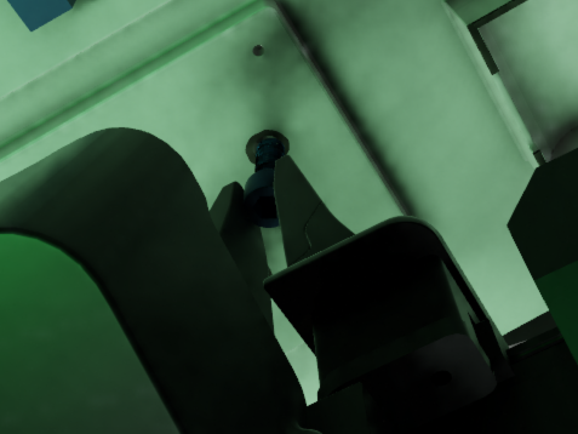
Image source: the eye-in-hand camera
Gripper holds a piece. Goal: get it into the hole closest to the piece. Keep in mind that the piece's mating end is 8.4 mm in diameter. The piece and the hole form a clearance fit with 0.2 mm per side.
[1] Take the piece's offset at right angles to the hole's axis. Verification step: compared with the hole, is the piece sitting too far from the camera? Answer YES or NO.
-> NO

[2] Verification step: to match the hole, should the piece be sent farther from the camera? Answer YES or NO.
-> YES

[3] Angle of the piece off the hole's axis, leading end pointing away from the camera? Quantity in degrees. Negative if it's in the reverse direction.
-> 1

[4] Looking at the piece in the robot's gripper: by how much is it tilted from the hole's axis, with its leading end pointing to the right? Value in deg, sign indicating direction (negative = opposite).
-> 6

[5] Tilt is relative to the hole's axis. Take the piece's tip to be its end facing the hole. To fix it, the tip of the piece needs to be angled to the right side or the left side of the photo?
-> It needs to be angled to the left side.

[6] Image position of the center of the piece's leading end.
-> (270, 149)

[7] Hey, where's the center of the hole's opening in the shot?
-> (267, 148)

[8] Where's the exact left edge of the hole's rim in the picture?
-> (252, 151)

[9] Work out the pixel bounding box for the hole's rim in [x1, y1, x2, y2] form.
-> [252, 135, 282, 161]

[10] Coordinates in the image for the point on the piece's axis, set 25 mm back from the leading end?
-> (269, 200)

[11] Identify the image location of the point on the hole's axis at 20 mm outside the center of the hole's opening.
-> (274, 188)

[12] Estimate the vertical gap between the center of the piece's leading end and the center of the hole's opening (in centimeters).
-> 0.44 cm

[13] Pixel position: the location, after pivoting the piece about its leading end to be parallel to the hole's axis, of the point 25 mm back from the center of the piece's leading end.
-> (280, 201)

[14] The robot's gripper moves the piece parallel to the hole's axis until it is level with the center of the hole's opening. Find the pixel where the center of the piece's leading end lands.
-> (269, 141)

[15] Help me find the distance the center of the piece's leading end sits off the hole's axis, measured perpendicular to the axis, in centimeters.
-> 0.25 cm
